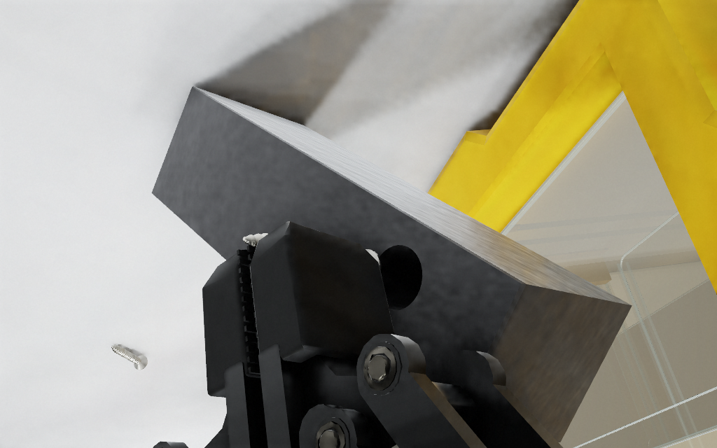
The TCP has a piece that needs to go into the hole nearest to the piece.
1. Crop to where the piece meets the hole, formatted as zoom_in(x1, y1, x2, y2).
zoom_in(160, 90, 460, 390)
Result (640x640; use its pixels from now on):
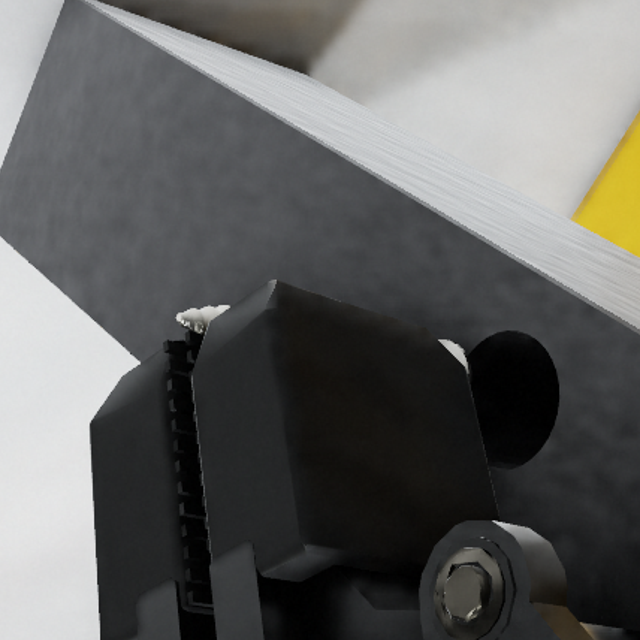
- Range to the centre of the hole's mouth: 11.3 cm
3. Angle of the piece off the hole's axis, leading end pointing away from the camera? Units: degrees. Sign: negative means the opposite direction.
0
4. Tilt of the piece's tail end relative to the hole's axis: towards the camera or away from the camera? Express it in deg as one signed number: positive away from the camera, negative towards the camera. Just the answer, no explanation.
0
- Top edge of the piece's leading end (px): x=448, y=340
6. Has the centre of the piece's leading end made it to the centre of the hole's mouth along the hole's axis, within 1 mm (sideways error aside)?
Yes
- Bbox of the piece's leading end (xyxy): [407, 340, 473, 426]
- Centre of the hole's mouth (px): x=504, y=400
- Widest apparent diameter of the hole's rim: 140 px
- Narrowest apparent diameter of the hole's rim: 105 px
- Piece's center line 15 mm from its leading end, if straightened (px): x=293, y=357
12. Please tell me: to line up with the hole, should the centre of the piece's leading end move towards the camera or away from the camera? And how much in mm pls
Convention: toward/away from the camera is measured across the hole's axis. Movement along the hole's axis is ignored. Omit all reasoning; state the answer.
6.4 mm towards
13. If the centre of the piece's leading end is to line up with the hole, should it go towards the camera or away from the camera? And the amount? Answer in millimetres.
6.4 mm towards
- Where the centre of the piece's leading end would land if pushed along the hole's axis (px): x=442, y=384
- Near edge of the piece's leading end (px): x=471, y=389
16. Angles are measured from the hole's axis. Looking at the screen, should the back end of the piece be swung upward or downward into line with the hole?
downward
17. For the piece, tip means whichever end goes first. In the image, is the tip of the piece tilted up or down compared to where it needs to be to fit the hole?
down
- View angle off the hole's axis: 41°
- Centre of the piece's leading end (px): x=439, y=383
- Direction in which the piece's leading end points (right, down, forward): [0.67, 0.21, 0.71]
